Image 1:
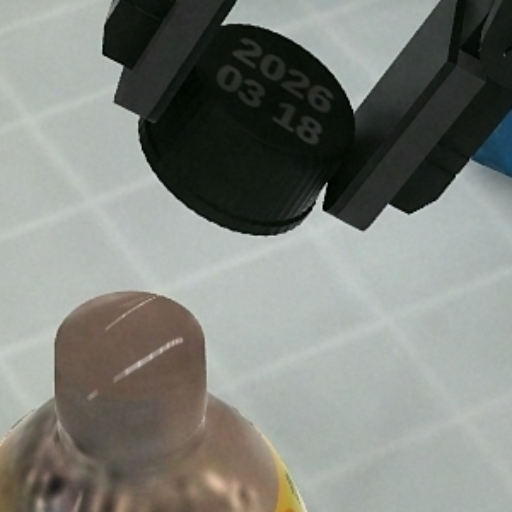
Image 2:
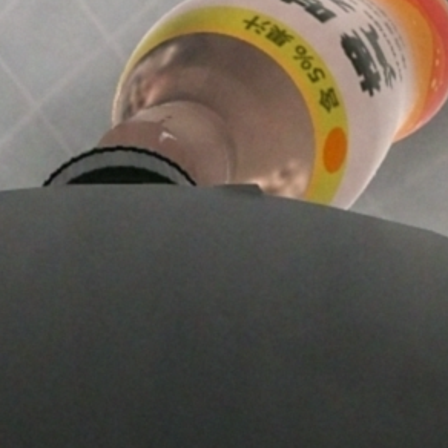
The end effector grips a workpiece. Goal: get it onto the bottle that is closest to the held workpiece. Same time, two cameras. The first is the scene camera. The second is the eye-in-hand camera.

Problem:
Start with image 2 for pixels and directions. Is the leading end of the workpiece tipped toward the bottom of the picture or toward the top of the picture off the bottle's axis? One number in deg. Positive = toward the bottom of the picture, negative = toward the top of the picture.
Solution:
5
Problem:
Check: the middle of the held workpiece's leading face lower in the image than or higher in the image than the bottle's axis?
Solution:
higher
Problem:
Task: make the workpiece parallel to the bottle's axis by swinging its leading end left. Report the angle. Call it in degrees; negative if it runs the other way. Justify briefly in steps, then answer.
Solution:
Leading end at [120, 235]
10 mm back along its center line: [120, 251]
If it were straight, that would be at [91, 255]
The difference has a component of 26.1 px right
At about 5.79 px/mm, that's 26.1 / 5.79 = 4.5 mm
Its rear end leans asin(4.5 / 10) = 27° that way, so its leading end points left
Answer: -27
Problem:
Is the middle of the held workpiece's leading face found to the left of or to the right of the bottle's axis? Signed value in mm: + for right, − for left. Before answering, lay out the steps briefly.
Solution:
Leading end at [120, 235], bottle at [144, 179]
Gap along the axis ≈ 41.4 mm
Pushed straight on, it lands at [214, 171]
Its miss has a component of 70.3 px right
Scale that way ≈ 4.6 px/mm
Offset = 70.3 / 4.6 = 15.3 mm
Answer: 15.3
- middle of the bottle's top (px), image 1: [129, 344]
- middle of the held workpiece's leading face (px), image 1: [225, 160]
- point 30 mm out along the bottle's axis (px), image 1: [125, 214]
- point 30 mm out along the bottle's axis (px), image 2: [72, 223]
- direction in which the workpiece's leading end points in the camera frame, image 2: [-0.08, -0.14, 0.99]
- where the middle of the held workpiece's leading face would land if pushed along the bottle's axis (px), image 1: [224, 343]
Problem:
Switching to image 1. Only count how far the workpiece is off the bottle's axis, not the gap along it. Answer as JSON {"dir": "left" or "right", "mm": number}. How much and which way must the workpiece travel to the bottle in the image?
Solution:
{"dir": "left", "mm": 15.7}
